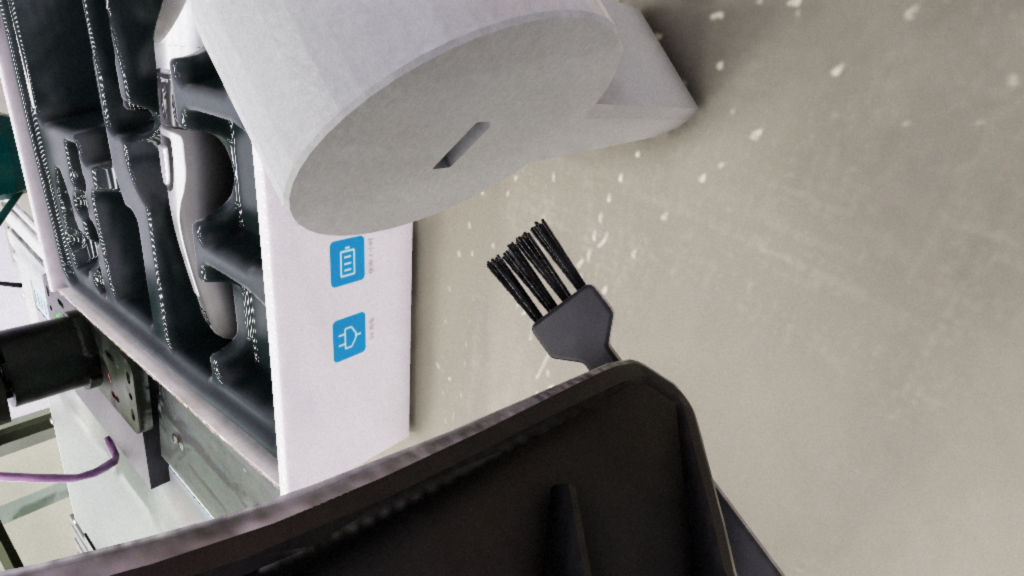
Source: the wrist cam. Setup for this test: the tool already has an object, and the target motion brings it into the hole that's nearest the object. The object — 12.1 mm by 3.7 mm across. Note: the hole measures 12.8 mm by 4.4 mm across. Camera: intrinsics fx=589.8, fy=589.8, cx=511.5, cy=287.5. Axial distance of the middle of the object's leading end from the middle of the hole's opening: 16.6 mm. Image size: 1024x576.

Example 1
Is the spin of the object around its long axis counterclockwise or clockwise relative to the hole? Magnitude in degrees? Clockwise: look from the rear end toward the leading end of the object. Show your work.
Across its leading end, its midline runs from (484, 262) to (541, 216)
Matched to the hole, that would run from (493, 259) to (534, 217)
So it's rolled about 28° clockwise
Final answer: Clockwise, 28°
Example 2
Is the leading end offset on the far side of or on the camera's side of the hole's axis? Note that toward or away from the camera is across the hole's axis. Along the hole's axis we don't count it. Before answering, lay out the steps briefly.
Leading end at (512, 239), hole at (462, 146)
Gap along the axis ≈ 16.6 mm
Pushed straight in, it lands at (465, 151)
Its miss has a component of 6.0 px away from the camera
Scale that way ≈ 2.23 px/mm
Offset = 6.0 / 2.23 = 2.7 mm
Final answer: Far side
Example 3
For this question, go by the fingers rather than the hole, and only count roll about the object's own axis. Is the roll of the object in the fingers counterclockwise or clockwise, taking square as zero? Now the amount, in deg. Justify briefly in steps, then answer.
Across its leading end, its midline runs from (484, 262) to (541, 216)
Square in the fingers, that would run from (492, 259) to (535, 217)
So it's rolled about 25° clockwise
Final answer: Clockwise, 25°
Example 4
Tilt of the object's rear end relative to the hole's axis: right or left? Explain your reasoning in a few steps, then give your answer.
Leading end at (512, 239)
50 mm back along its center line: (708, 504)
If it were straight, that would be at (668, 527)
The difference has a component of 46.3 px right
At about 6.68 px/mm, that's 46.3 / 6.68 = 6.9 mm
Its rear end leans asin(6.9 / 50) = 8° that way, so its leading end points left
Final answer: Right
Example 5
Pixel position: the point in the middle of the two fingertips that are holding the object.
(590, 372)
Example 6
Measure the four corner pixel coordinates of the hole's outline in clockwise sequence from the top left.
(476, 122), (495, 121), (450, 167), (431, 169)
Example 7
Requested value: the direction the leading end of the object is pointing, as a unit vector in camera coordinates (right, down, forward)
[-0.58, -0.80, 0.12]
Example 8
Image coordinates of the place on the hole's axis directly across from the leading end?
(511, 236)
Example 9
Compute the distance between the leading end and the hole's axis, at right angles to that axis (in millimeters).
2.7 mm
